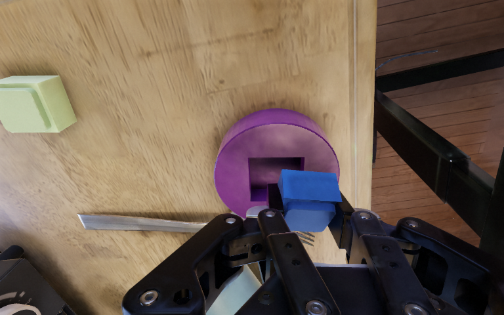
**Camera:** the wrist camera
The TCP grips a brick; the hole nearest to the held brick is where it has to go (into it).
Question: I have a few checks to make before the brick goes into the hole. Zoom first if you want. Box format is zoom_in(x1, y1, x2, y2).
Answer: zoom_in(200, 90, 390, 280)
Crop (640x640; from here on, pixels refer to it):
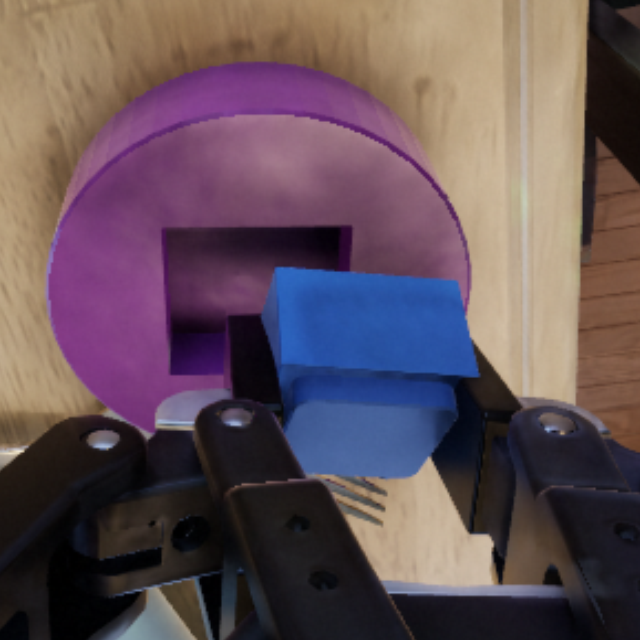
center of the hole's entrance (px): (255, 304)
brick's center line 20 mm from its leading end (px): (357, 422)
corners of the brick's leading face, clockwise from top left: (275, 266), (459, 278), (405, 373), (246, 363)
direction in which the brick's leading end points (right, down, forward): [0.02, -0.77, 0.64]
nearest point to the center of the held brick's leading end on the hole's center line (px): (258, 339)
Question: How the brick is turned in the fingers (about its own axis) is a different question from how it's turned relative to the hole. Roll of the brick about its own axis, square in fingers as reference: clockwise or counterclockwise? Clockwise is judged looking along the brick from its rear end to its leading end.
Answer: clockwise
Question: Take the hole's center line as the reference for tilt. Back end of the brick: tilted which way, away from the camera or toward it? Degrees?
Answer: Away from the camera, 19°
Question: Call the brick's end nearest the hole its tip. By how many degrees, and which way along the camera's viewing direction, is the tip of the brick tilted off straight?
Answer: 19° toward the camera
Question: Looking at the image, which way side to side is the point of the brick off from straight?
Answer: Right
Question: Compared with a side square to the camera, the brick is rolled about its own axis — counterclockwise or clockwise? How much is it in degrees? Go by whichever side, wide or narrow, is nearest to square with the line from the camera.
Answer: clockwise, 17°
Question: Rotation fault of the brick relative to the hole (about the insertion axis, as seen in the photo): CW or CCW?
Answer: CW
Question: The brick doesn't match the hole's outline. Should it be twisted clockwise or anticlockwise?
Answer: anticlockwise
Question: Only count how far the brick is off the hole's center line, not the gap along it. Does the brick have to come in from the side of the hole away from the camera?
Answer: No
